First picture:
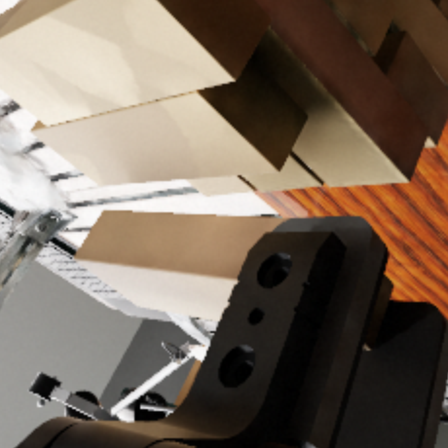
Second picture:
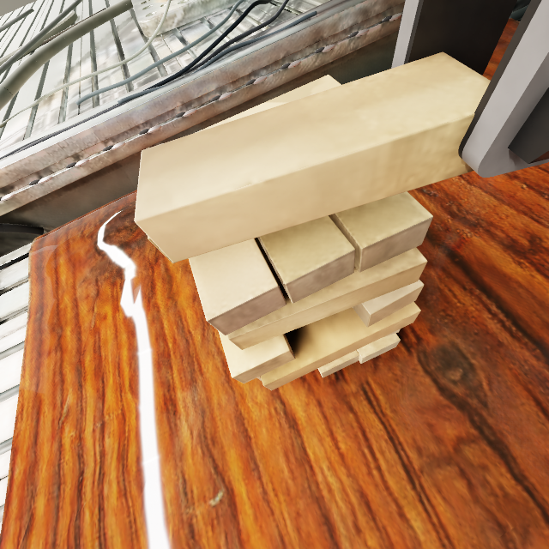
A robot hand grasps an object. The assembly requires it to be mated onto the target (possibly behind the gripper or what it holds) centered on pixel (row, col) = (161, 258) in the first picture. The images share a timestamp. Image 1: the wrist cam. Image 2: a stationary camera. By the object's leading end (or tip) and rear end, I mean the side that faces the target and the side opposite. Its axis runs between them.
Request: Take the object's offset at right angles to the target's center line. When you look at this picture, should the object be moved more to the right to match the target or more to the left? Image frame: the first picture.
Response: left
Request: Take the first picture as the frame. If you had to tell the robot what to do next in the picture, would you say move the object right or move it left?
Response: I'd say move it left.
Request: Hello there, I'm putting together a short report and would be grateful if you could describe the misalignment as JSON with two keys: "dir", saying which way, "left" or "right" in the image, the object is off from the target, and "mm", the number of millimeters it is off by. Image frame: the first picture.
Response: {"dir": "right", "mm": 3.9}
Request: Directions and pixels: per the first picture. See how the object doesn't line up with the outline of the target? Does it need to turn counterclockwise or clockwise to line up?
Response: counterclockwise
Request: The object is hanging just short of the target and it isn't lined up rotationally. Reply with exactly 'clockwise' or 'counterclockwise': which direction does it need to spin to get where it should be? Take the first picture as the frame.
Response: counterclockwise
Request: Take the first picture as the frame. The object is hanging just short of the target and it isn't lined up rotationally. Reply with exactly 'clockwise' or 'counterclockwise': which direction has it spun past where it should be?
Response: clockwise
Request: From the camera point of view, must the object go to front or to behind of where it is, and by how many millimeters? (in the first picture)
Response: To behind, 2.7 mm
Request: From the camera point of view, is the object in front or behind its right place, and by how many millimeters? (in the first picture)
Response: In front, 2.7 mm
